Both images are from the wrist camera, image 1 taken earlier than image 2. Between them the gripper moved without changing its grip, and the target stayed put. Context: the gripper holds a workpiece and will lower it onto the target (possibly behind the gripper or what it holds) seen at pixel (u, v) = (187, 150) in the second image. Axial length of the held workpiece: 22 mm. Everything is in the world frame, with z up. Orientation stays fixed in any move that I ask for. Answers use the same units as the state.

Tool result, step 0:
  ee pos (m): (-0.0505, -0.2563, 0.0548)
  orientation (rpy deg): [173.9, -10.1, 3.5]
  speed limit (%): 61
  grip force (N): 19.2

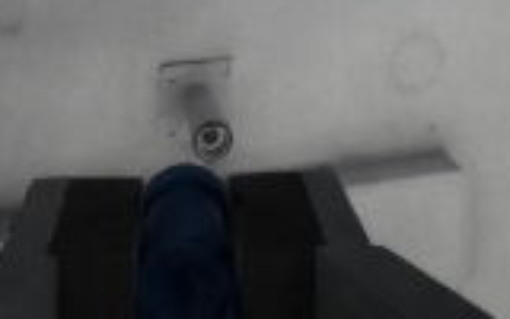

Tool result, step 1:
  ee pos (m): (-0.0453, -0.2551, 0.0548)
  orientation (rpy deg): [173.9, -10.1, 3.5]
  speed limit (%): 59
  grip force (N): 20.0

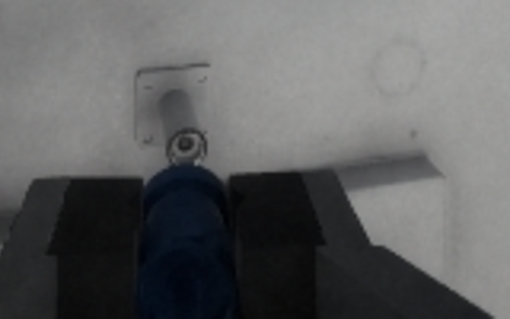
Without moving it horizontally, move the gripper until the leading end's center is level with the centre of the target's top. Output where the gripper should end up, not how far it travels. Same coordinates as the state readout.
(-0.0453, -0.2551, 0.0276)

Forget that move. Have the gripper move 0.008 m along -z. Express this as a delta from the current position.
(0.0000, 0.0000, -0.0080)

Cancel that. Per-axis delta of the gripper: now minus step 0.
(0.0052, 0.0012, 0.0000)

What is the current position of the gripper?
(-0.0453, -0.2551, 0.0548)
